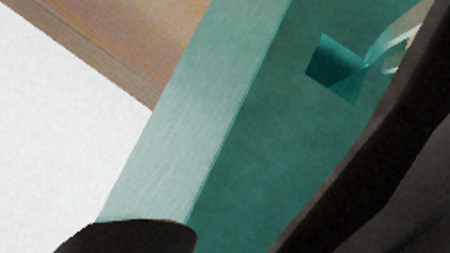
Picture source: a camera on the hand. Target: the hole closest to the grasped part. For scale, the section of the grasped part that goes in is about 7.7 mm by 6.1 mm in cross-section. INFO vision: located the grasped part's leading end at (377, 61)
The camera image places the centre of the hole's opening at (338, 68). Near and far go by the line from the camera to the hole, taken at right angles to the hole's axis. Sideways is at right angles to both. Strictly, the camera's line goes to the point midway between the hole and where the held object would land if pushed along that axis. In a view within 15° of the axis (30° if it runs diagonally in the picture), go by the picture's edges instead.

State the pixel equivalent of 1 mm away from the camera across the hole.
4.9
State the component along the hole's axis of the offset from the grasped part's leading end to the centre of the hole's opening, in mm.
10.1
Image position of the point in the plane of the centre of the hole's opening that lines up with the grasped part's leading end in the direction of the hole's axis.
(343, 80)
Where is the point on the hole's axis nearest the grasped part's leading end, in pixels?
(372, 50)
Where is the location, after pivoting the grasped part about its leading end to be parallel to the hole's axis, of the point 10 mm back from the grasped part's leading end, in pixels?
(413, 42)
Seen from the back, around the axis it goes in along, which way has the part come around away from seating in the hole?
Counterclockwise
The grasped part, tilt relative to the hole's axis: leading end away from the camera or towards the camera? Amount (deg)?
2° away
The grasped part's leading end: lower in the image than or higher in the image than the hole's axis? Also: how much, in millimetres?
2.0 mm lower
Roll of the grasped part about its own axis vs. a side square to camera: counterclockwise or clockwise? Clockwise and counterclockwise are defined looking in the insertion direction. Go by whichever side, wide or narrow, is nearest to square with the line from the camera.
Counterclockwise
